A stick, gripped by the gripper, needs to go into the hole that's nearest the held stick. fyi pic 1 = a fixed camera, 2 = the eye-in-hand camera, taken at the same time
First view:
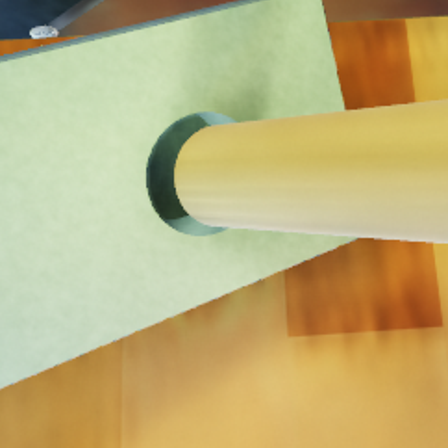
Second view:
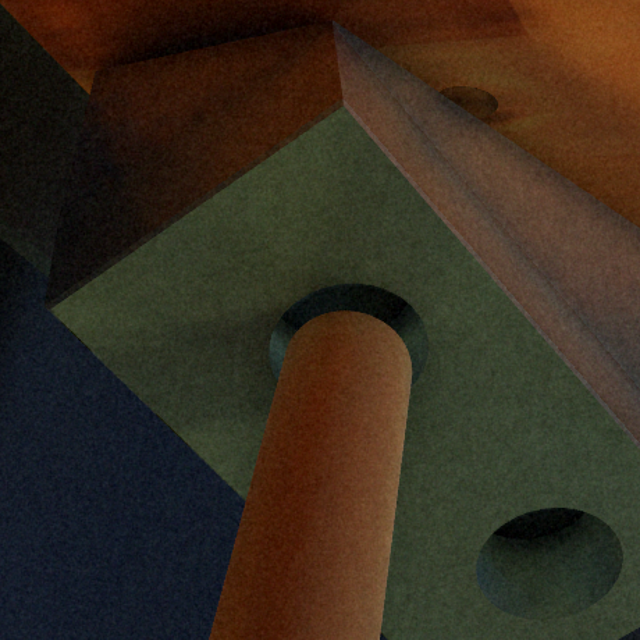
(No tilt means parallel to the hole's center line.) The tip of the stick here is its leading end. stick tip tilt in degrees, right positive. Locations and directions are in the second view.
8.3
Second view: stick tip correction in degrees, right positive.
-8.3
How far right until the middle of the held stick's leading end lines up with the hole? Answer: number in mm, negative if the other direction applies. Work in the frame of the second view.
0.3
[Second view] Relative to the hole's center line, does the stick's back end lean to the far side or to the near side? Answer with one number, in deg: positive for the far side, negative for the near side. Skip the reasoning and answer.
-7.2
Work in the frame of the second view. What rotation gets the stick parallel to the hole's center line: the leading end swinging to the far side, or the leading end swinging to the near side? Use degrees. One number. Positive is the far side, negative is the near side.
-7.2
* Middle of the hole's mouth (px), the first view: [205, 174]
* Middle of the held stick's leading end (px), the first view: [217, 175]
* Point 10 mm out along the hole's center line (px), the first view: [231, 182]
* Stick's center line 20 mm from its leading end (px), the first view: [298, 175]
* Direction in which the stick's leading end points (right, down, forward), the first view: [-0.62, 0.07, 0.78]
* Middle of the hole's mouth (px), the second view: [348, 350]
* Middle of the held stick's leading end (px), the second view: [348, 366]
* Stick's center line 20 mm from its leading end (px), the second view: [331, 461]
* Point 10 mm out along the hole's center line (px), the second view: [354, 402]
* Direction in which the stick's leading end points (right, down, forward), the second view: [0.12, -0.36, 0.93]
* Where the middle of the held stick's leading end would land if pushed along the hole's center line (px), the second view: [346, 348]
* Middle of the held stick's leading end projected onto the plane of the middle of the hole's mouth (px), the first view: [208, 172]
